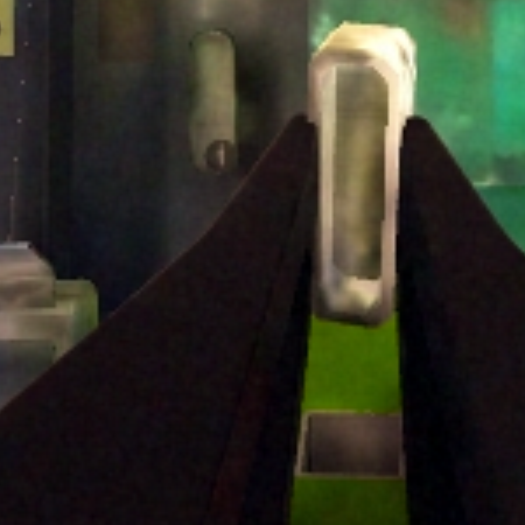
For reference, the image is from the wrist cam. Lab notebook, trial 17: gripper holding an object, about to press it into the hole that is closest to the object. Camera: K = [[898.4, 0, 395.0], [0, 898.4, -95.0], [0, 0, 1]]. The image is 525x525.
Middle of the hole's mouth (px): (354, 442)
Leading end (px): (356, 299)
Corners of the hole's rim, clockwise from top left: (308, 413), (403, 414), (405, 475), (300, 473)
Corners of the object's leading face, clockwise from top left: (327, 270), (403, 281), (388, 331), (306, 318)
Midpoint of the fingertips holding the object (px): (358, 153)
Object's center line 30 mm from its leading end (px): (363, 80)
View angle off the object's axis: 55 degrees
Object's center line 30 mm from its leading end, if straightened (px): (361, 69)
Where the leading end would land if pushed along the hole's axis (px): (354, 421)

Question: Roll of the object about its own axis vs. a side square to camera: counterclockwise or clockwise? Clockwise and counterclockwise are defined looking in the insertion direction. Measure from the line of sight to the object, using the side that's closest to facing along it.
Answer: Clockwise

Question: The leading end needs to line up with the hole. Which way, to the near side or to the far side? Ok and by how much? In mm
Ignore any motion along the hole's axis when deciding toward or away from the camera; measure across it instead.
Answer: Near side, 4.2 mm

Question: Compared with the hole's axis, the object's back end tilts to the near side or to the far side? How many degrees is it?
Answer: Near side, 9 degrees

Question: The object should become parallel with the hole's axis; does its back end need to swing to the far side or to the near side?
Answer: Far side

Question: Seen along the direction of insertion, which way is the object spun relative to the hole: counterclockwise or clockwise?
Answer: It's spun clockwise.

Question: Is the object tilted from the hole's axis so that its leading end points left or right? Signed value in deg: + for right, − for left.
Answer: -1

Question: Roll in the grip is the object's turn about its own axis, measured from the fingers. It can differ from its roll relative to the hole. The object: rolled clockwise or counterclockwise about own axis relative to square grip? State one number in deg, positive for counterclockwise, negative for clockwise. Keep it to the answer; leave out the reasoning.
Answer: -13
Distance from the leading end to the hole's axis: 4.2 mm
